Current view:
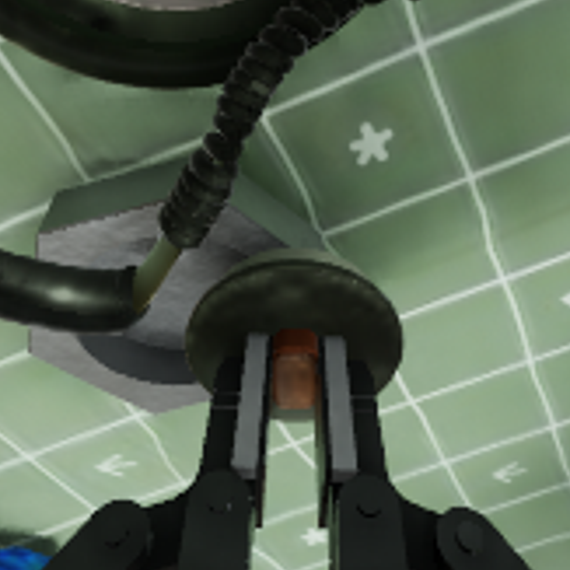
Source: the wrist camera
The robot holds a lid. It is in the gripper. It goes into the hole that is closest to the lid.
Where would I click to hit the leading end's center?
[295, 313]
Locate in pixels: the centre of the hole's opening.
[176, 316]
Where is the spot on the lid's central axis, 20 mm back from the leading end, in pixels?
[294, 370]
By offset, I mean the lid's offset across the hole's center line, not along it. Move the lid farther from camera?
Yes
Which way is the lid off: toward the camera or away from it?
Toward the camera, 4.4 mm.
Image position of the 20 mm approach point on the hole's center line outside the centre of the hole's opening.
[169, 374]
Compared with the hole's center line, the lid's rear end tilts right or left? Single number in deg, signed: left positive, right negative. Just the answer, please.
5
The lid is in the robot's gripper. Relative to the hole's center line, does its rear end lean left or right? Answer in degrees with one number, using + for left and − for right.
5
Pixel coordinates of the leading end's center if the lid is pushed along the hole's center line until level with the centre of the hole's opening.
[294, 303]
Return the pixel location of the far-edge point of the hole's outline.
[180, 385]
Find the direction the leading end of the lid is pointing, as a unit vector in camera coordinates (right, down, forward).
[-0.01, -0.48, 0.88]
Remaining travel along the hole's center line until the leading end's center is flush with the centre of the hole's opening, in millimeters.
4.0 mm
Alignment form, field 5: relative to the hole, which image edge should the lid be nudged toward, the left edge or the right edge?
Left edge
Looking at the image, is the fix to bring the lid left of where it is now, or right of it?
The fix is to bring it left.
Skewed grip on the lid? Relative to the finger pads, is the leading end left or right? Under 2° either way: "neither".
neither
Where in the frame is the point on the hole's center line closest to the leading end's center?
[175, 327]
